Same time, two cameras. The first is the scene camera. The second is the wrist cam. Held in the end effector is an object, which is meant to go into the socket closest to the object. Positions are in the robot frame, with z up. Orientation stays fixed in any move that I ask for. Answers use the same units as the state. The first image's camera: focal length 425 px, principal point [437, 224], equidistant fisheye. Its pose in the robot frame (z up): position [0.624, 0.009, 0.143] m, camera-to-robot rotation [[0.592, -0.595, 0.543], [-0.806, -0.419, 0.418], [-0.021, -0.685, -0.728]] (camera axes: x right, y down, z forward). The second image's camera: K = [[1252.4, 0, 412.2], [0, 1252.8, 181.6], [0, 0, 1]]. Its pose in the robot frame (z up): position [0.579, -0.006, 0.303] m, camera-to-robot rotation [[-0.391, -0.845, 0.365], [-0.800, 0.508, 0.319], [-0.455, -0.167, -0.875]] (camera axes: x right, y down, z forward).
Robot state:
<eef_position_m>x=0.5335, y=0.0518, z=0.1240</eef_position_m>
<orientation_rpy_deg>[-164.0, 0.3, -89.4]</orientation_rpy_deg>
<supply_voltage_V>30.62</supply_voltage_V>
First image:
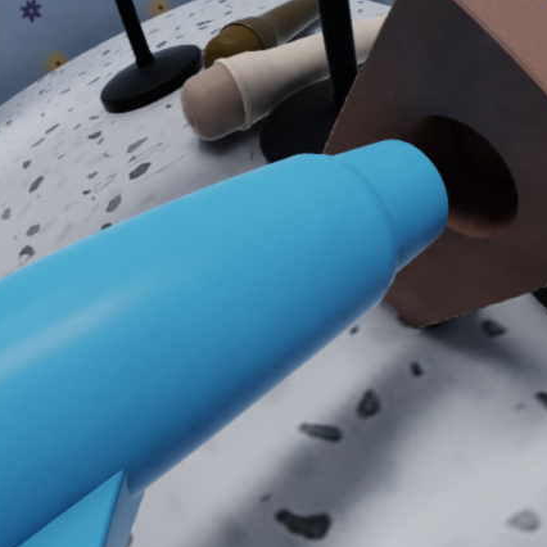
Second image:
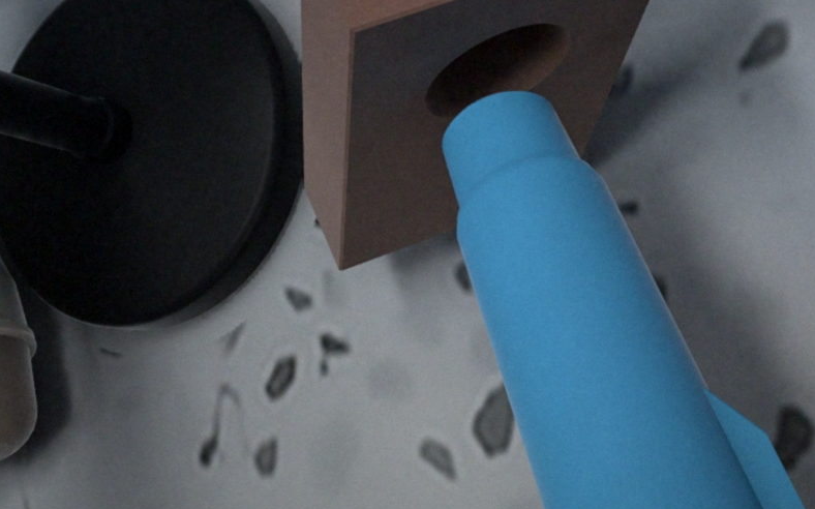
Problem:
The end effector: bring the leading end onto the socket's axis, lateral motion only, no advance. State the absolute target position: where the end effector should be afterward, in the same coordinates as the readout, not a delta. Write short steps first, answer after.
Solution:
Now at x=0.5335, y=0.0518, z=0.1240
Move by x=0.0000, y=-0.0047, z=-0.0020
x: 0.5335 + 0.0000 = 0.5335
y: 0.0518 - 0.0047 = 0.0471
z: 0.1240 - 0.0020 = 0.1220
Answer: x=0.5335, y=0.0471, z=0.1220
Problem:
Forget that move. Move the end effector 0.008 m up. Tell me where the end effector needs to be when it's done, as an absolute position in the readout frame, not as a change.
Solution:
x=0.5335, y=0.0518, z=0.1320
